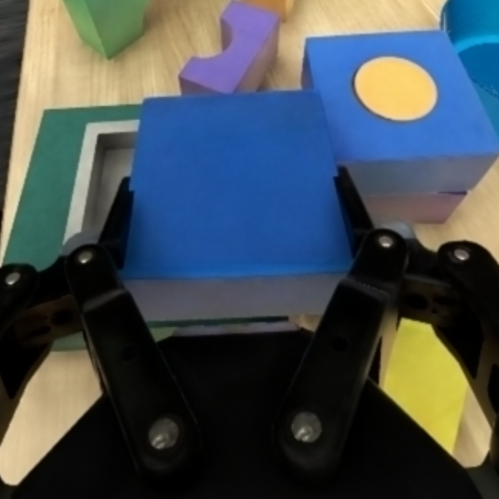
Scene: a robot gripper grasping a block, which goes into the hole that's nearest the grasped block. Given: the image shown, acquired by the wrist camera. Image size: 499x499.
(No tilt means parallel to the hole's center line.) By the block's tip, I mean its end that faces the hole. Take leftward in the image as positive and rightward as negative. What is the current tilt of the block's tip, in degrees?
2°
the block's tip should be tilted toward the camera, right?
no
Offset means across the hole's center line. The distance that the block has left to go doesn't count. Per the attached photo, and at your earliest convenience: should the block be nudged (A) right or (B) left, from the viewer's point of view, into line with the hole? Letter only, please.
B
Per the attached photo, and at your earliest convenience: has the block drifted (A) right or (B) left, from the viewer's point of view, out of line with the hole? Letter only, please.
A
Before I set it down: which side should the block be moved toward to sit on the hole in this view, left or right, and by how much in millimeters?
Left, 28.8 millimeters
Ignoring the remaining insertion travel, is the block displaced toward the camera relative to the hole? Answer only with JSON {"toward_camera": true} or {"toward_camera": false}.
{"toward_camera": true}
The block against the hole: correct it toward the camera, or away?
away
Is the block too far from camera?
No
